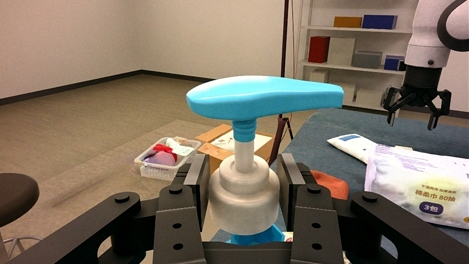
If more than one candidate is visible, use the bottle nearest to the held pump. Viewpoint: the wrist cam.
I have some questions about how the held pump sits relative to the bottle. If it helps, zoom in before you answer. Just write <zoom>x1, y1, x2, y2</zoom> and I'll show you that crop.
<zoom>110, 4, 370, 264</zoom>
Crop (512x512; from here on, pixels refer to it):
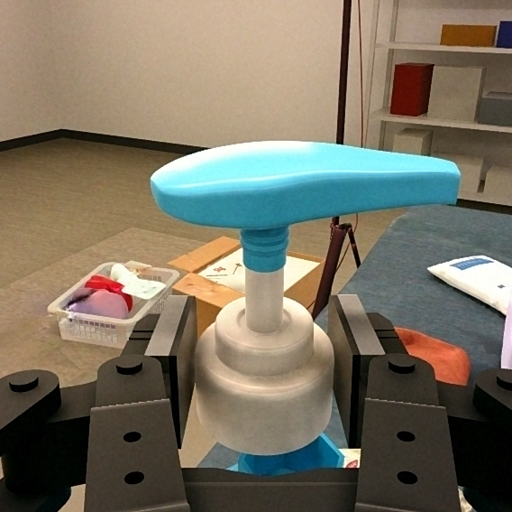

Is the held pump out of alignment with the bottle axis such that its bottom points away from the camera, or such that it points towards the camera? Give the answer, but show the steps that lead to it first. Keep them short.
If it were straight, the held pump would be seen about 54° from end-on
It's seen about 47° from end-on
Its top leans 54 - 47 = 7° towards the camera, so its bottom points away from the camera
Answer: Away

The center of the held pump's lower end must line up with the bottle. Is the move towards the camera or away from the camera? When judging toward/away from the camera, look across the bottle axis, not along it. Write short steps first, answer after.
Bottom at [263, 403], bottle at [291, 457]
Gap along the axis ≈ 20.4 mm
Pushed straight on, it lands at [261, 464]
Its miss has a component of 8.9 px towards the camera
Scale that way ≈ 2.48 px/mm
Offset = 8.9 / 2.48 = 3.6 mm
Answer: Away

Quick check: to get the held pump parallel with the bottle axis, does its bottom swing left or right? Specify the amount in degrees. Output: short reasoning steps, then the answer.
Bottom at [263, 403]
50 mm back along its center line: [264, 234]
If it were straight, that would be at [270, 223]
The difference has a component of 4.7 px left
At about 4.37 px/mm, that's 4.7 / 4.37 = 1.1 mm
Its top leans asin(1.1 / 50) = 1° that way, so its bottom points right
Answer: 1° left
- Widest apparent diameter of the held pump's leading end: 135 px
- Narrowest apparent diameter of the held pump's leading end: 95 px
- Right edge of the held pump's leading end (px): [331, 406]
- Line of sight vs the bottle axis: 50°
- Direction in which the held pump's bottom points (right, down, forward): [0.01, 0.87, 0.48]
